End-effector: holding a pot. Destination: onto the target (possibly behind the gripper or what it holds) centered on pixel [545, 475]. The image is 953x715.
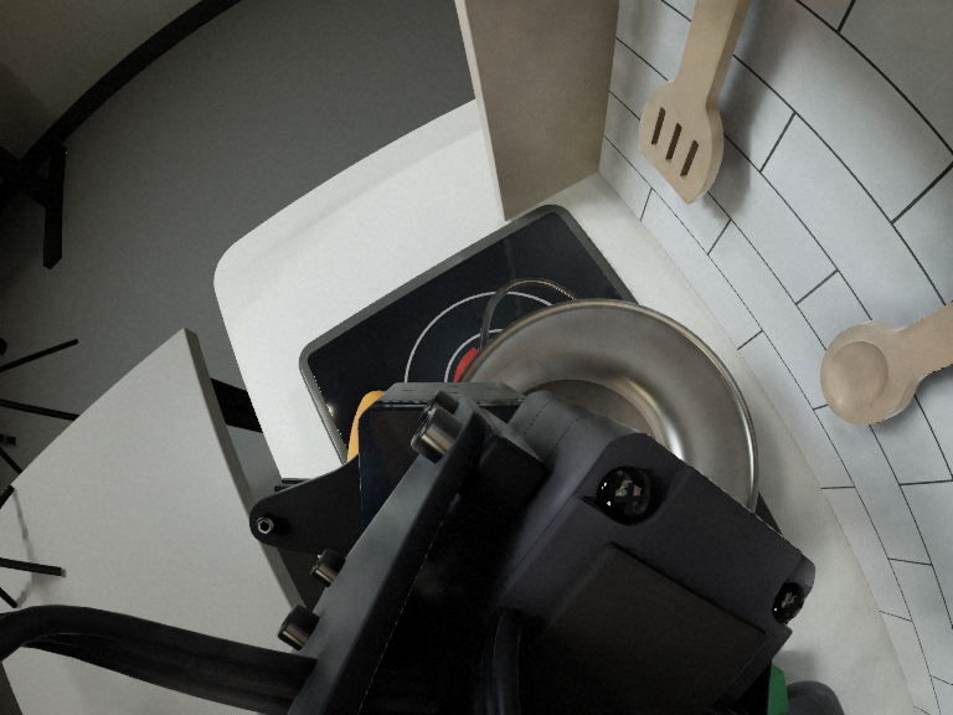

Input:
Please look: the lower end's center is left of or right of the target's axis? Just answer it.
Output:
right
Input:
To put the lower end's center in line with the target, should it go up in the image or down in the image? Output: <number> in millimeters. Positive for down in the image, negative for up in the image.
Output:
0
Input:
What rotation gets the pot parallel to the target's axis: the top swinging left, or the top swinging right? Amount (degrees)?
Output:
Hard to tell from this view: somewhere between 76° left and 12° right. I'd look again from closer, or from another side.
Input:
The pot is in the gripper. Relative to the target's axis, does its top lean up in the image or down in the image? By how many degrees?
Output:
Hard to tell from this view: somewhere between 35° up and 54° down. I'd look again from closer, or from another side.
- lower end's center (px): [574, 474]
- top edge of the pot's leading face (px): [570, 367]
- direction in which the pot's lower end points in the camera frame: [-0.08, 0.29, 0.95]
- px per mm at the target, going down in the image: 1.9
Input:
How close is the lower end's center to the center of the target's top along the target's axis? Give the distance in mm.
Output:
Hard to tell from nearly end-on: about 22 to 49 mm. A look from the side would settle it.
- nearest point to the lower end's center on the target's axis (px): [546, 474]
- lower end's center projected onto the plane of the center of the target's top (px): [569, 475]
